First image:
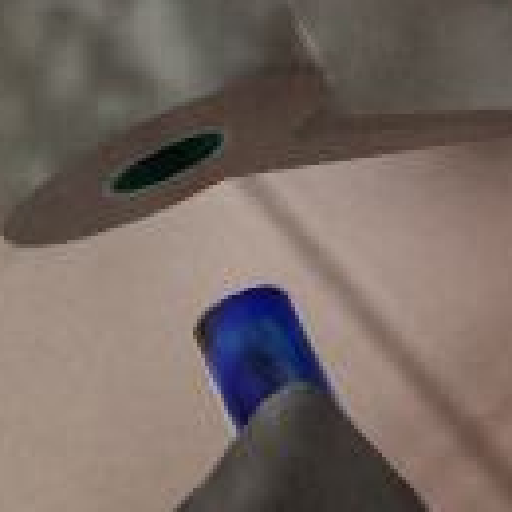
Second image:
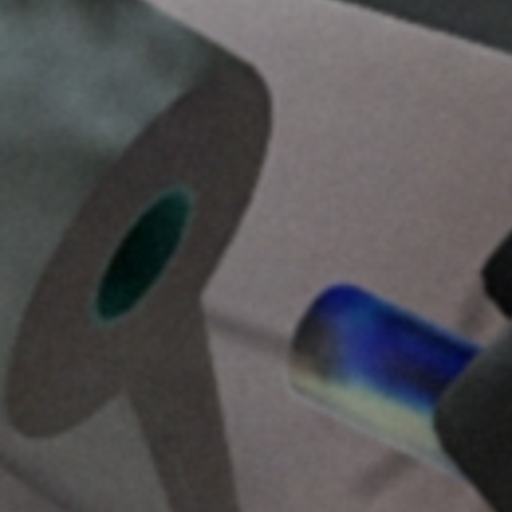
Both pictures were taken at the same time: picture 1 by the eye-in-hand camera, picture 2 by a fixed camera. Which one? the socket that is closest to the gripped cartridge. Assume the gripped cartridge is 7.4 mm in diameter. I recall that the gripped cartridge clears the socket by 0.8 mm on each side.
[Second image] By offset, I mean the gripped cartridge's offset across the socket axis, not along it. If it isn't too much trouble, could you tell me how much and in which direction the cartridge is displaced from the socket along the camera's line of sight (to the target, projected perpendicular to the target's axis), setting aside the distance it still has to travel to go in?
1.3 mm toward the camera
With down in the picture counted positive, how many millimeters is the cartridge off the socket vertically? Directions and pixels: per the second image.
-1.5 mm
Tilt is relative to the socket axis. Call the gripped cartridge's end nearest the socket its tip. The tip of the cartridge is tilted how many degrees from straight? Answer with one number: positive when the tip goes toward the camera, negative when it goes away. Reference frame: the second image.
-6°
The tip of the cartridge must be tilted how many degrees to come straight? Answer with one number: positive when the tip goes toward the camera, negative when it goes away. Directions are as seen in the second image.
+6°
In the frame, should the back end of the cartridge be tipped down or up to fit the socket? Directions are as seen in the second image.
down
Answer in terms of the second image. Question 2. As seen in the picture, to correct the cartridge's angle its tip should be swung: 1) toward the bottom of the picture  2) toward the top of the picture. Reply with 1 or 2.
2
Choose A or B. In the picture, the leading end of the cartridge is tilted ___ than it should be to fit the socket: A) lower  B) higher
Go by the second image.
A
